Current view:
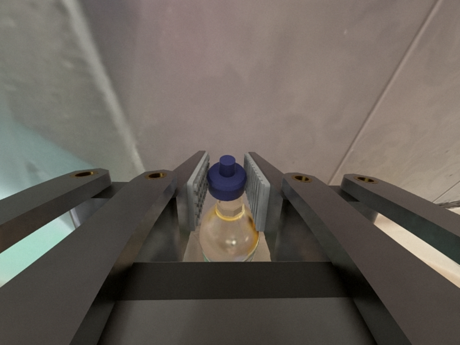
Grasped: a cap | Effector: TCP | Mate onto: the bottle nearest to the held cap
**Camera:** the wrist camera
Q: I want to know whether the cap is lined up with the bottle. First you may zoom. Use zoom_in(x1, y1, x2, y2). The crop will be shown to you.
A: zoom_in(150, 120, 260, 230)
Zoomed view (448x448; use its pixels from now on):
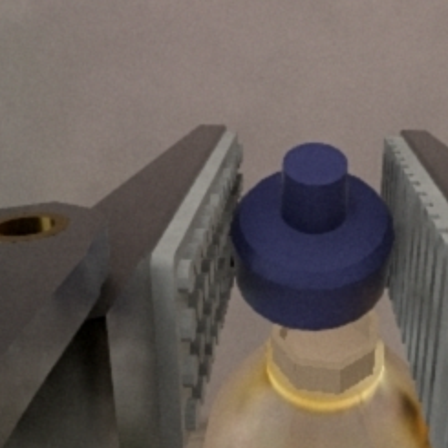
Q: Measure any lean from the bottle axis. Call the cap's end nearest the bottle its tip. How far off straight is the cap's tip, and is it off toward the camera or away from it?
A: 7.3°, away from the camera
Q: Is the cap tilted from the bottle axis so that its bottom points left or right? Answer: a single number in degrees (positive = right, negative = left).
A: -1.4
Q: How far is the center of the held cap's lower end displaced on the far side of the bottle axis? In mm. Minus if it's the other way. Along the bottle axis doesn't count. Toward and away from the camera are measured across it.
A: -0.5
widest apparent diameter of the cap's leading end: 154 px
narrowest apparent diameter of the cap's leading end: 119 px
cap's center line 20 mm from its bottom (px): [315, 174]
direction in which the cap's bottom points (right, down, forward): [-0.04, 0.70, 0.71]
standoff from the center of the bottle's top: 14.9 mm
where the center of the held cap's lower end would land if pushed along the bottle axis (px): [311, 327]
